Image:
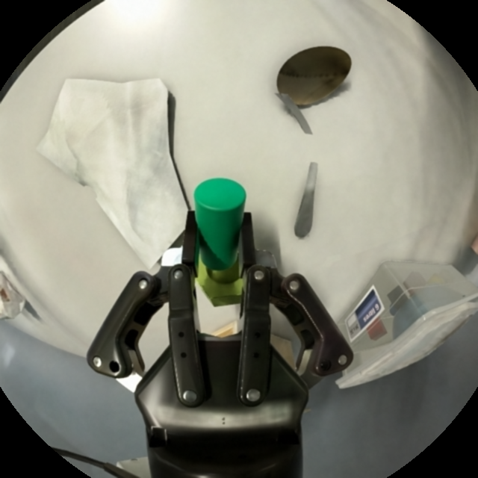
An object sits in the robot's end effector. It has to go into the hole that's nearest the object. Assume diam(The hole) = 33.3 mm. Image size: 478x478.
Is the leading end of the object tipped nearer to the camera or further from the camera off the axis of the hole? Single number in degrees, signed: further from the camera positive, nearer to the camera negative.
-4
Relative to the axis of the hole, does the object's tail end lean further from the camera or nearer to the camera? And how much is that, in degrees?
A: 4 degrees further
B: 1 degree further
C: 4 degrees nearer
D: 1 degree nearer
A
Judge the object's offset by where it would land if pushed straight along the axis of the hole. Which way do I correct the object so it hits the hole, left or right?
right
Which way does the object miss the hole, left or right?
left
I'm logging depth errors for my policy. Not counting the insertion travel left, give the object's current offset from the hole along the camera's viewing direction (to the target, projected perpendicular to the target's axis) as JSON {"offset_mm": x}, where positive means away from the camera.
{"offset_mm": 2.2}
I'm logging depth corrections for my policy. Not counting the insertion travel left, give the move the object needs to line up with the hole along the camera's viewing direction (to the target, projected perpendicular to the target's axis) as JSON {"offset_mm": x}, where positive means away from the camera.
{"offset_mm": -2.2}
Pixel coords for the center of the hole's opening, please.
(225, 265)
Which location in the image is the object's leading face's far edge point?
(216, 240)
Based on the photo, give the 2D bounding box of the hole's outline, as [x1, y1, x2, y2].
[205, 248, 244, 284]
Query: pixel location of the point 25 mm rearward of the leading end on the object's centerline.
(218, 234)
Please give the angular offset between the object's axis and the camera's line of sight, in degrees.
34
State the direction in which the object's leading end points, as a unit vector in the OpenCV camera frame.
[-0.09, 0.62, 0.78]
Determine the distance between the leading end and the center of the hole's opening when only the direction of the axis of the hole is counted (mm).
15.4
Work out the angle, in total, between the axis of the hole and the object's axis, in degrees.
7
